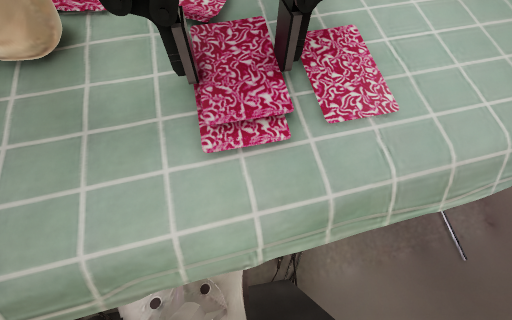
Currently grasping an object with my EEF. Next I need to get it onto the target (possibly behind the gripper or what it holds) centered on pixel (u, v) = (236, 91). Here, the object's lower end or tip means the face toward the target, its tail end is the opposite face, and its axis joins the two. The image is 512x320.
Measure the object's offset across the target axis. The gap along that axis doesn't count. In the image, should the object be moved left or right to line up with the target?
Left
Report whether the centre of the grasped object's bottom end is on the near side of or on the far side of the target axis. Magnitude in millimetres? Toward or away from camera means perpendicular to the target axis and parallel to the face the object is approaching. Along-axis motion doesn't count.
far side, 15 mm
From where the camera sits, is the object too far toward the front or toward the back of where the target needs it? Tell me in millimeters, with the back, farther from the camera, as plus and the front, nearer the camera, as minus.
+15 mm
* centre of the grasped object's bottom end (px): (238, 68)
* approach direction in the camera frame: [-0.05, 0.35, 0.93]
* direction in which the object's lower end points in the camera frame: [-0.04, 0.36, 0.93]
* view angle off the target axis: 38.4°
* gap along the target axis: 6 mm
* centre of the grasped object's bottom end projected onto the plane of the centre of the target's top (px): (238, 74)
